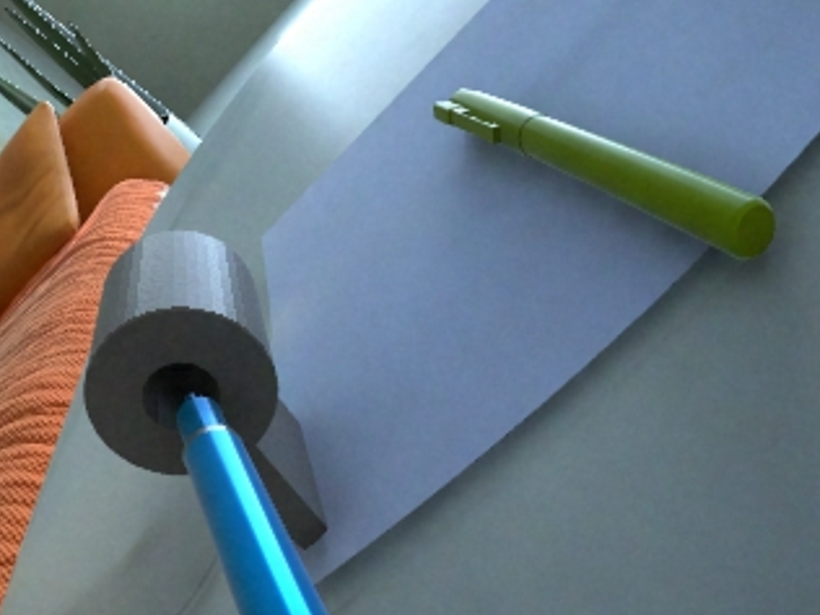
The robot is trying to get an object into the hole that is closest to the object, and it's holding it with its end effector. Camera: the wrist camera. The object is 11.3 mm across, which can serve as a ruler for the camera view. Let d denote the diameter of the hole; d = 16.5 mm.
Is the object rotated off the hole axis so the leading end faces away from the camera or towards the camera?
Away

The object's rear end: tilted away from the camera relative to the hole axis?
No

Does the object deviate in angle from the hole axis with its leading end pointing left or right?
Left

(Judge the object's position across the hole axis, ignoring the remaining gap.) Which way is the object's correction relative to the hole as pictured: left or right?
Left

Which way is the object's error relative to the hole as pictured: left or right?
Right

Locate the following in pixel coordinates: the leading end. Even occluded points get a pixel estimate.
(190, 396)

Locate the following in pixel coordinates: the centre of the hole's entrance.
(181, 397)

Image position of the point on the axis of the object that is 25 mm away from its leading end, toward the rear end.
(215, 456)

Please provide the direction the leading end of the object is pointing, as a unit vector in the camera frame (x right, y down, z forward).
[-0.28, -0.26, 0.92]

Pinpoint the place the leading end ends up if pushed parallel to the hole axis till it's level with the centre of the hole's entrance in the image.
(190, 394)

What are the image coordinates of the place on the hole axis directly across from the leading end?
(181, 399)
